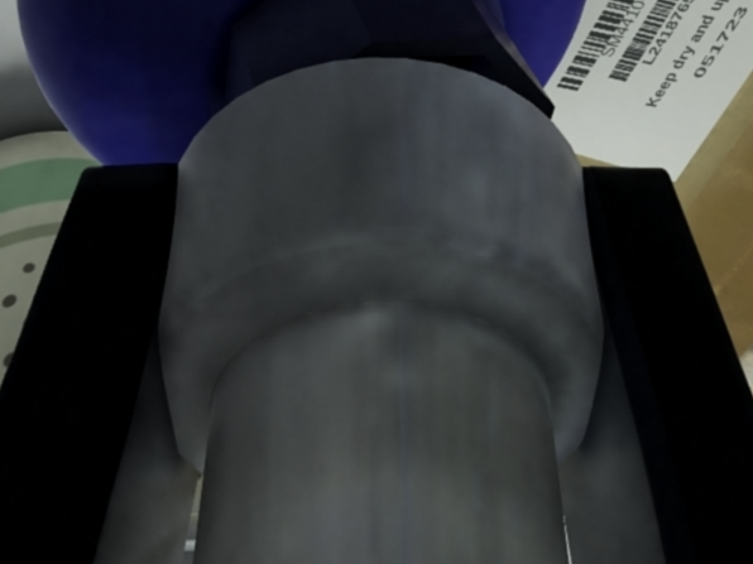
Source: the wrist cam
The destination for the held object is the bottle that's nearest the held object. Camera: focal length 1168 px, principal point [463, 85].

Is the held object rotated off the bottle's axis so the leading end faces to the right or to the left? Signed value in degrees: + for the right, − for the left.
16
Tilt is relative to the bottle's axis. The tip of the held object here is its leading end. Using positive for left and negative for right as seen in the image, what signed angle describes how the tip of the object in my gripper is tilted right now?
-16°
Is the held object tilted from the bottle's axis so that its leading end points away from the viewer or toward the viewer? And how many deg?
away, 5°
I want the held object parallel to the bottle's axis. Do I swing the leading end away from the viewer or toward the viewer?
toward
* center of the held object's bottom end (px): [381, 219]
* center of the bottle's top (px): [407, 163]
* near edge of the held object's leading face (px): [312, 60]
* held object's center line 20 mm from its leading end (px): [382, 471]
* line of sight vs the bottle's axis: 46°
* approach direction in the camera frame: [-0.34, -0.60, 0.73]
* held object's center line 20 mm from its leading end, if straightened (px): [483, 455]
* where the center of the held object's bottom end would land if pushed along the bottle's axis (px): [363, 177]
